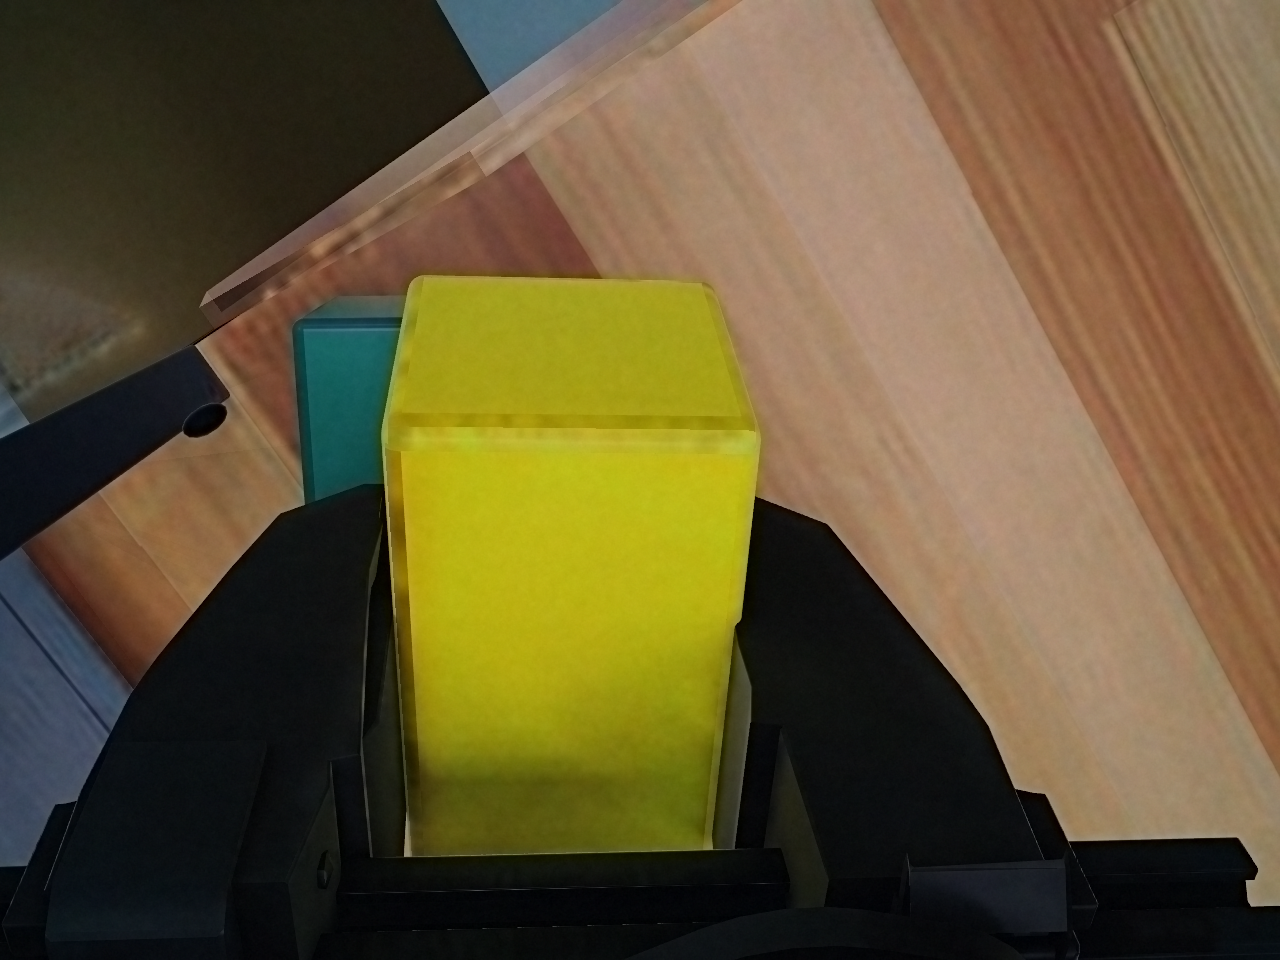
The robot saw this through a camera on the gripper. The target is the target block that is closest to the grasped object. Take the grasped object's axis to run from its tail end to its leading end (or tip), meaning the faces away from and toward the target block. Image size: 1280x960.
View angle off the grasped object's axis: 34.4°
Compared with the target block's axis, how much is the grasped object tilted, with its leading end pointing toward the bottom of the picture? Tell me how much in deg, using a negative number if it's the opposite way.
-17.3
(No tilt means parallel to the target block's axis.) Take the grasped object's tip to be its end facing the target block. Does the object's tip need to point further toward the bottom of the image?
Yes
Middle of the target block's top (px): (415, 436)
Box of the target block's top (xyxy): [288, 316, 534, 552]
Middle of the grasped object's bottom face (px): (559, 546)
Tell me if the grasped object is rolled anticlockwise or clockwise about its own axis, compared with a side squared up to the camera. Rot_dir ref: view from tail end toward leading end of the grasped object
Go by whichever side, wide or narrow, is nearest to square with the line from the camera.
Clockwise
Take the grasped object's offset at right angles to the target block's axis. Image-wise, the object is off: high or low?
Low
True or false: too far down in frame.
True
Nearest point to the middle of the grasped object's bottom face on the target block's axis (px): (385, 495)
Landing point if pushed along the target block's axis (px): (557, 479)
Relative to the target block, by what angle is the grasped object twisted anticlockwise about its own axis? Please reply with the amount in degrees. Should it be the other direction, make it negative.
-1.0
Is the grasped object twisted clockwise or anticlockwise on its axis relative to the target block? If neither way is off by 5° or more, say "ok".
ok
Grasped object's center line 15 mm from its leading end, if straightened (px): (560, 594)
